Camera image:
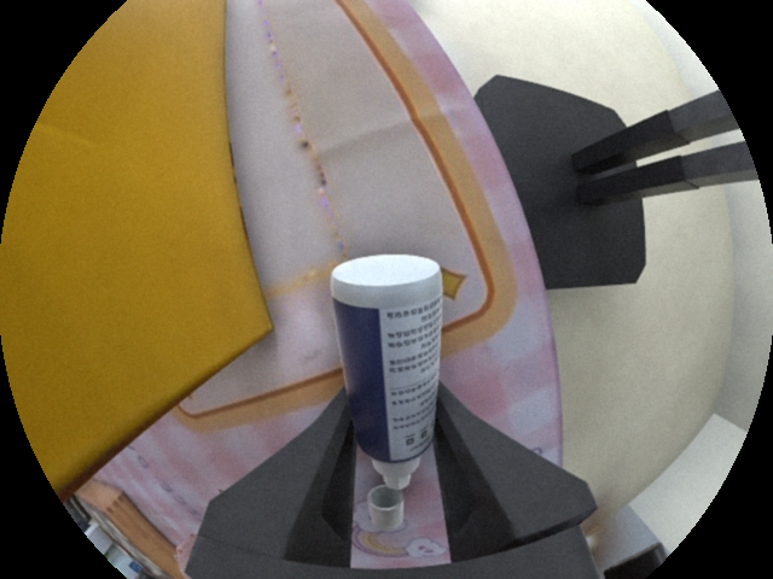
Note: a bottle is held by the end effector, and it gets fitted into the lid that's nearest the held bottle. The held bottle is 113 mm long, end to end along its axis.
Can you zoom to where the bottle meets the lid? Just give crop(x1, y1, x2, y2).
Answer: crop(310, 370, 470, 530)
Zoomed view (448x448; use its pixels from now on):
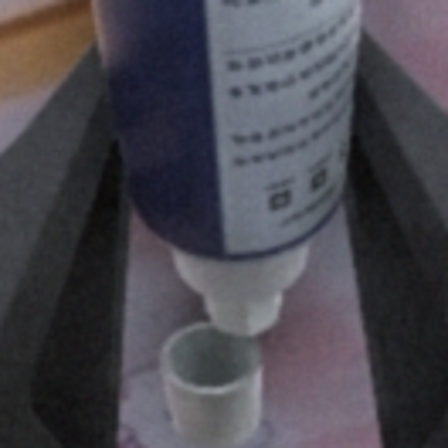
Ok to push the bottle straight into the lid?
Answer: No. Swing the bottle's rear end 14 degrees away from the viewer, pivoting on its leading end. Move the bottle 7 mm to the left and 9 mm toward the viewer. Then guide it straight in.
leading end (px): (244, 306)
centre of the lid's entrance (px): (210, 356)
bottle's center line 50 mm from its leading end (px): (235, 142)
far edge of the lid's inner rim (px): (209, 326)
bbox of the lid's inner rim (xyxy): [168, 327, 254, 387]
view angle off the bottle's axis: 28 degrees
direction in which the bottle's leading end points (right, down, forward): [0.05, 0.93, 0.36]
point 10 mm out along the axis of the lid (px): (208, 323)
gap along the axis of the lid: 5 mm
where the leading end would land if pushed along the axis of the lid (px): (244, 321)
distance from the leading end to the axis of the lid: 11 mm
